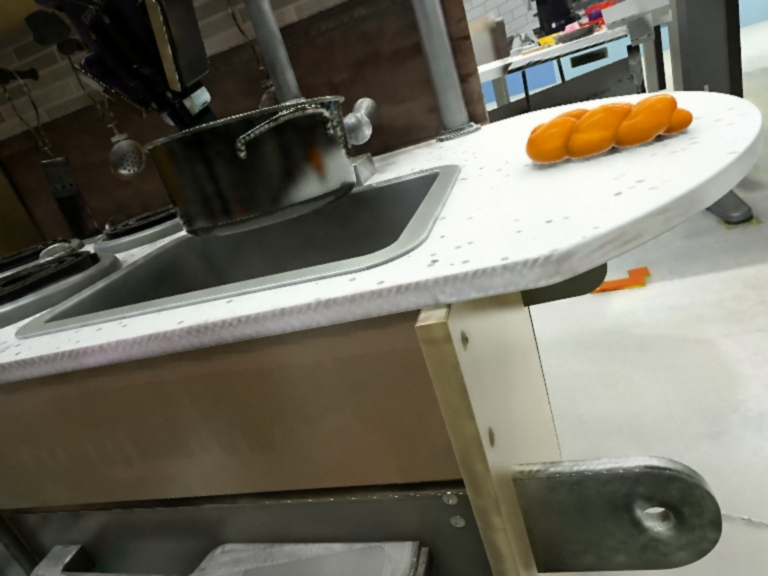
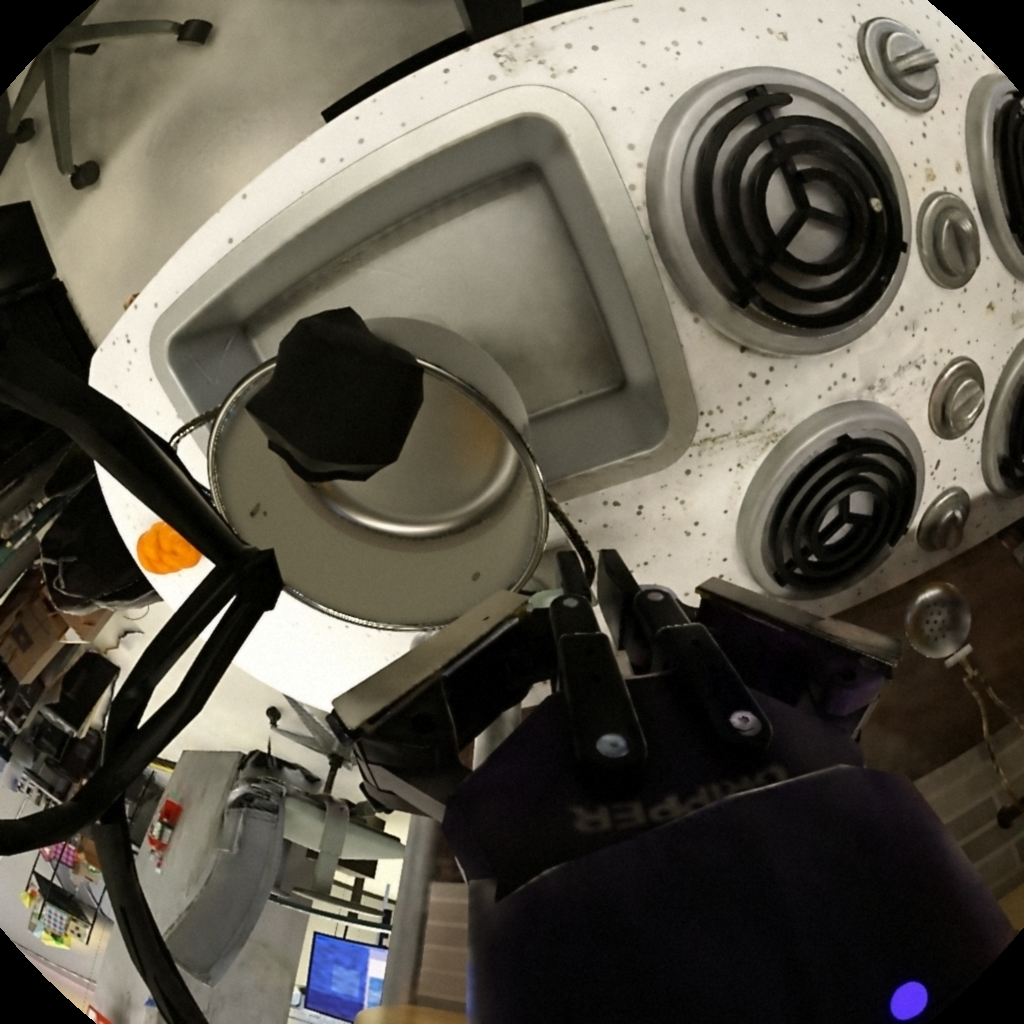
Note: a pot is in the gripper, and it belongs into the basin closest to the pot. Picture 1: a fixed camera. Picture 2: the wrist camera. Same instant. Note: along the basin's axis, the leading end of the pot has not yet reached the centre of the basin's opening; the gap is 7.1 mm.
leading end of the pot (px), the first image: [275, 214]
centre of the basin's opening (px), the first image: [256, 239]
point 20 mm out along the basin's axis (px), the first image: [244, 209]
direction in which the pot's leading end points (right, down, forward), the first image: [0.25, 0.93, 0.29]
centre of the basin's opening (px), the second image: [385, 377]
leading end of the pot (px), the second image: [402, 436]
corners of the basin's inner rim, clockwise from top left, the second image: [157, 349], [551, 104], [676, 441], [304, 567]
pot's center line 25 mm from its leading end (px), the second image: [388, 466]
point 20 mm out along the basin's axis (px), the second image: [370, 391]
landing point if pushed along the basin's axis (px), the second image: [406, 430]
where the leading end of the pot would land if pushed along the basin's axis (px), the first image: [279, 224]
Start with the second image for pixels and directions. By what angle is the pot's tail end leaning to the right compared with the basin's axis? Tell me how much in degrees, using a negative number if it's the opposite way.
+1
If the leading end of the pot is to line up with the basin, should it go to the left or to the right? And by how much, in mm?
7.5 mm left
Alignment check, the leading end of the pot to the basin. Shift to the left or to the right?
left
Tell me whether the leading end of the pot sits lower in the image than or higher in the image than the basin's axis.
lower
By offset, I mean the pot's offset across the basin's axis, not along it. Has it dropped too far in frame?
Yes
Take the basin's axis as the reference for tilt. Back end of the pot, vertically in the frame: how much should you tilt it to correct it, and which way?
5°, up
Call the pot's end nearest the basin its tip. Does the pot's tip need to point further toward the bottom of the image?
Yes
